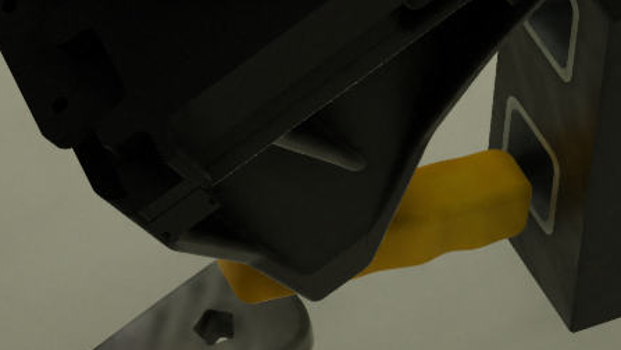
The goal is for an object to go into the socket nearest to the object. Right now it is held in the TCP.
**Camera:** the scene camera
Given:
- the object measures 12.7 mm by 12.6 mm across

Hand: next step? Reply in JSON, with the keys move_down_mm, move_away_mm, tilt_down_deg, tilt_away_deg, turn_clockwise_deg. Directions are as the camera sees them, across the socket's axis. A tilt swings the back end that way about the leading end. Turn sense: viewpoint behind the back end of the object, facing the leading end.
{"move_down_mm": -3.4, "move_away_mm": -2.6, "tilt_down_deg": 3, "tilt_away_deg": 3, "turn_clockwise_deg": 1}

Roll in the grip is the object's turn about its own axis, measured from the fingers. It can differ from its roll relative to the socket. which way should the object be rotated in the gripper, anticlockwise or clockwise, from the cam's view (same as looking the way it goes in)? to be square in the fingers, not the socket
clockwise

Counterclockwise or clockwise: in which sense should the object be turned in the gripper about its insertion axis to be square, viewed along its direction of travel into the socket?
Clockwise
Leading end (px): (519,189)
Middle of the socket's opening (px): (529,165)
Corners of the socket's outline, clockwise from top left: (512,101), (555,163), (547,228), (505,166)
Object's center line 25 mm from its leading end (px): (385,222)
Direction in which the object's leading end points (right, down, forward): [0.89, -0.21, 0.41]
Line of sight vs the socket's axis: 68 degrees
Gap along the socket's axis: 2.1 mm
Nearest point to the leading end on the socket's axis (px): (518,168)
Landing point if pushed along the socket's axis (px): (530,186)
